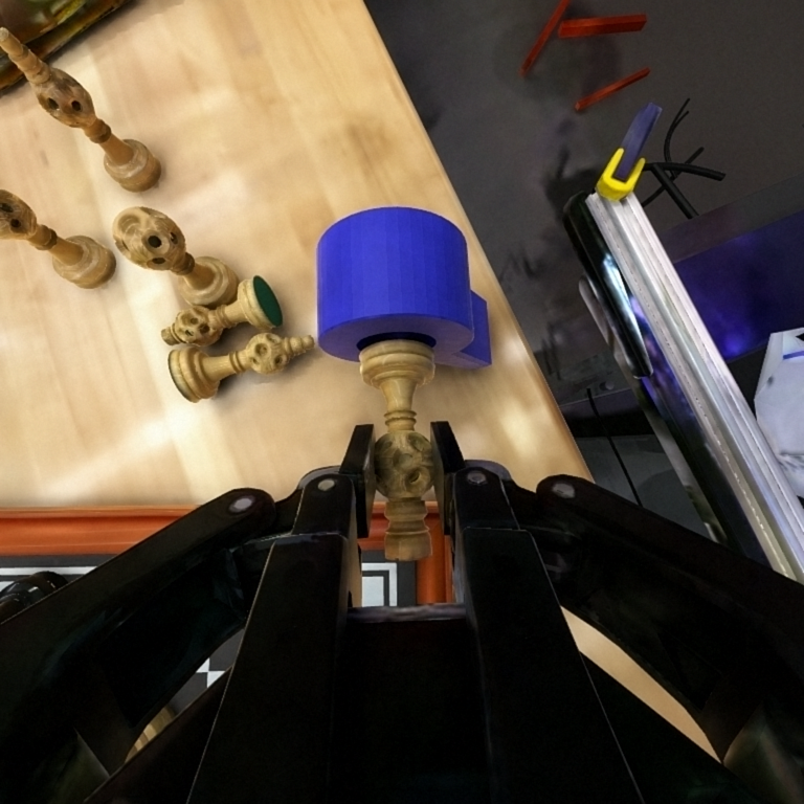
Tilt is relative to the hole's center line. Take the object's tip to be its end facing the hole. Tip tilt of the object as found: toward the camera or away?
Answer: As found, the tip is tilted 9° away from the camera.

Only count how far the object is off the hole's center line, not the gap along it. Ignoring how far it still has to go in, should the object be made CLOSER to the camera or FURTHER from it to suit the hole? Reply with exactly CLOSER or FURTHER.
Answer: CLOSER

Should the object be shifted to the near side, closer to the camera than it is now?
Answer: Yes
